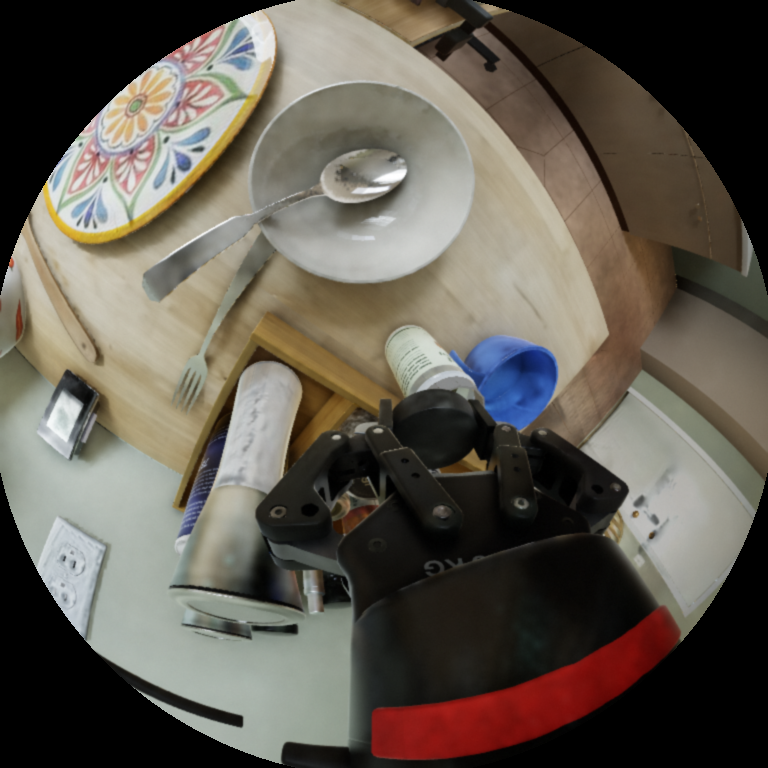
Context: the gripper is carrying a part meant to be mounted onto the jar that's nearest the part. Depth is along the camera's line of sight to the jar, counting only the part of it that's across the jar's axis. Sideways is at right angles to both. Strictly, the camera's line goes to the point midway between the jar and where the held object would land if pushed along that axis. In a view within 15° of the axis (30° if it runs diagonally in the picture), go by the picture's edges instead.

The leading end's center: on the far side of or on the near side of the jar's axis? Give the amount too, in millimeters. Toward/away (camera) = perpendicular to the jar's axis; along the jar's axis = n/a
Near side, 11 mm
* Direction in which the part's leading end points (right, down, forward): [-0.01, -0.58, 0.82]
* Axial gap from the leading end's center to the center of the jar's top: 5 mm

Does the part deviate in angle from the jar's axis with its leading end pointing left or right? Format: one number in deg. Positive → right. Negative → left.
11.7

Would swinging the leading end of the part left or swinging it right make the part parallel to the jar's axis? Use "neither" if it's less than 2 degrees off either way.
Left
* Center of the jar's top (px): (454, 416)
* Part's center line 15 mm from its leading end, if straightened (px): (440, 440)
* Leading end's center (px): (431, 423)
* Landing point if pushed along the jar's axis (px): (428, 417)
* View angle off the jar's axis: 46.4 degrees
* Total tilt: 12.0 degrees
